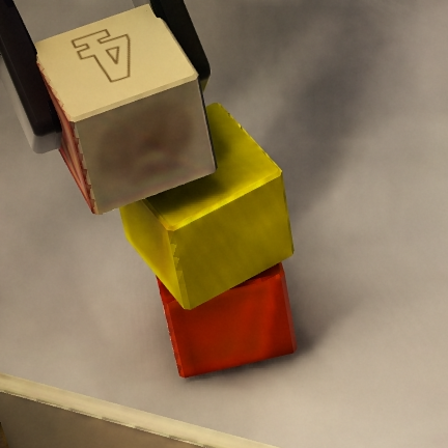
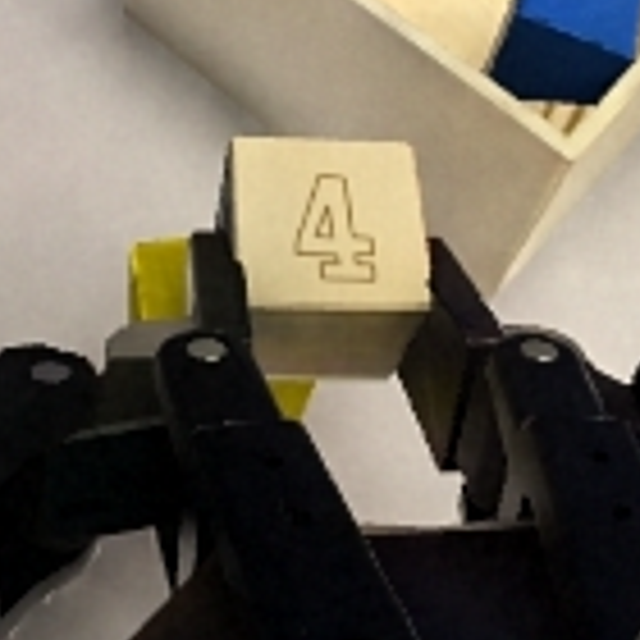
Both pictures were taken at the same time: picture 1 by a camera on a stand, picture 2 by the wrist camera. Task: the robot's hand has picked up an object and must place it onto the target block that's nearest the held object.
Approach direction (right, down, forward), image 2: [-0.03, 0.57, 0.82]
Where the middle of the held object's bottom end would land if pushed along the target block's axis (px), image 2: [295, 318]
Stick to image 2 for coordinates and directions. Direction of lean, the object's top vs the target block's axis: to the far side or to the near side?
Near side
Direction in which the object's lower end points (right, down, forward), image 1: [0.09, 0.71, 0.70]
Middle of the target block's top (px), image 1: [193, 162]
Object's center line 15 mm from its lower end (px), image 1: [123, 106]
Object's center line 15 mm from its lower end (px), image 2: [315, 261]
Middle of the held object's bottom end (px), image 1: [135, 156]
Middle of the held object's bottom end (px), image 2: [300, 303]
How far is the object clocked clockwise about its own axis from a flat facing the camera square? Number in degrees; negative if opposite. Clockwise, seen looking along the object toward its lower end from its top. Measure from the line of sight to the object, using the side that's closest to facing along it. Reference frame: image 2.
-21
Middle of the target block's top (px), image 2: [225, 304]
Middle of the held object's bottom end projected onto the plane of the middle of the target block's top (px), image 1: [139, 174]
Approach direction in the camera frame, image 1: [0.08, 0.68, 0.73]
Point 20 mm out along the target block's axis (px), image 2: [237, 245]
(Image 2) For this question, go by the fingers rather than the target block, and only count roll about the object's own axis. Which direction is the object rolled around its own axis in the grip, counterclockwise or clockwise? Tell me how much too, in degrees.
0 degrees
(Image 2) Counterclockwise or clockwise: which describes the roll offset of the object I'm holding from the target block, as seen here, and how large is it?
Clockwise, 9°.
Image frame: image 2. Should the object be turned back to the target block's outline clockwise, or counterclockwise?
counterclockwise
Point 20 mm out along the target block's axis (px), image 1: [181, 98]
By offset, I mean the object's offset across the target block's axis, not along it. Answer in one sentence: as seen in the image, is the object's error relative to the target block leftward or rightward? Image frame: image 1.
Its error is leftward.
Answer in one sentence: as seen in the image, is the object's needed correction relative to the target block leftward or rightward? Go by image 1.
Its needed correction is rightward.
